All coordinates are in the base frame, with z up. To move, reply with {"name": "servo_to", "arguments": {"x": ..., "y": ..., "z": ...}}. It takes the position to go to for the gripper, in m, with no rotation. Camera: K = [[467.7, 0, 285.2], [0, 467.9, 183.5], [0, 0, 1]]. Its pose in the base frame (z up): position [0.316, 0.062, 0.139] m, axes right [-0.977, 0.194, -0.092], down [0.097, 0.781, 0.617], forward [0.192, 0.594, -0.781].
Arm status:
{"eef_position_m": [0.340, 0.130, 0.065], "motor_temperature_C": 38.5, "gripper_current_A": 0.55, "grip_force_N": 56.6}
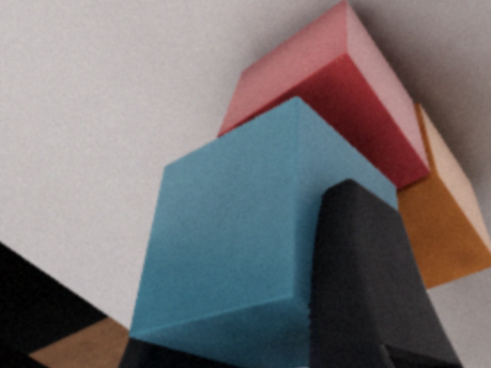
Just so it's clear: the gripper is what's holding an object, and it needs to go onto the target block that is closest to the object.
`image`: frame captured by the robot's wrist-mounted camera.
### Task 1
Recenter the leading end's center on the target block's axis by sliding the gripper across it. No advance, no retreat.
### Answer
{"name": "servo_to", "arguments": {"x": 0.331, "y": 0.133, "z": 0.065}}
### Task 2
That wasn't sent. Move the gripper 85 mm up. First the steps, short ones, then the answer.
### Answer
Now at [0.340, 0.130, 0.065]
Move by [0.000, 0.000, 0.085]
x: 0.340 + 0.000 = 0.340
y: 0.130 + 0.000 = 0.130
z: 0.065 + 0.085 = 0.150
Answer: {"name": "servo_to", "arguments": {"x": 0.340, "y": 0.130, "z": 0.150}}
